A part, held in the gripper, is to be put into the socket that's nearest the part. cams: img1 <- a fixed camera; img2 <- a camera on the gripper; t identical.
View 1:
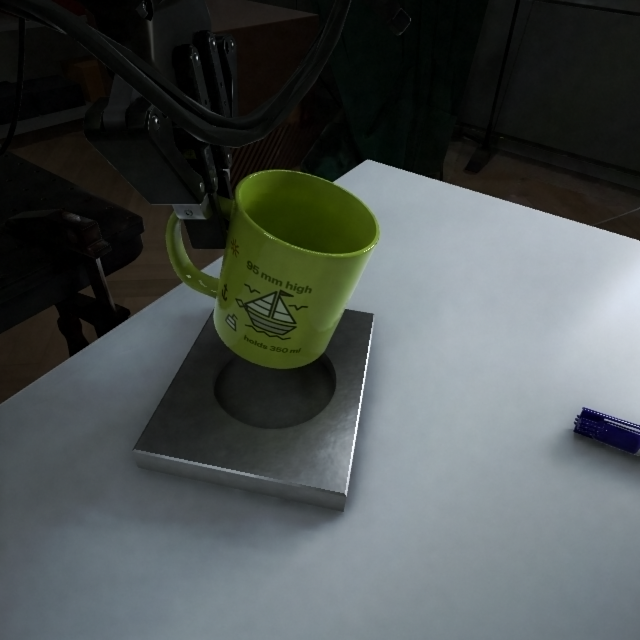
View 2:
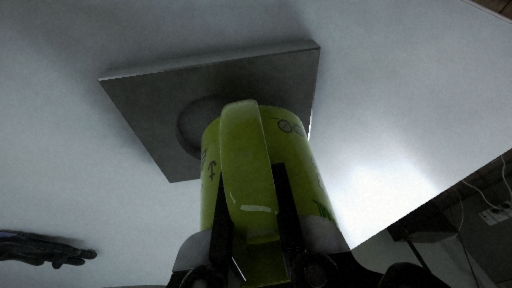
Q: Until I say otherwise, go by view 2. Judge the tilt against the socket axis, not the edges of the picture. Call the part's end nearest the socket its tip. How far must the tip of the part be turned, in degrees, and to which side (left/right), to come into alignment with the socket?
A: 2 degrees, right

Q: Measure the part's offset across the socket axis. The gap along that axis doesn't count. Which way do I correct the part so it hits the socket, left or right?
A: left

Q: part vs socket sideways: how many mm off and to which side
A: 27 mm, right

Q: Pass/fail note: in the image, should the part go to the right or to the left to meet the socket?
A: To the left

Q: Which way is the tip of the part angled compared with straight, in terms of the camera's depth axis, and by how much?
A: Toward the camera, 13°

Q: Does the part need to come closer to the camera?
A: No.
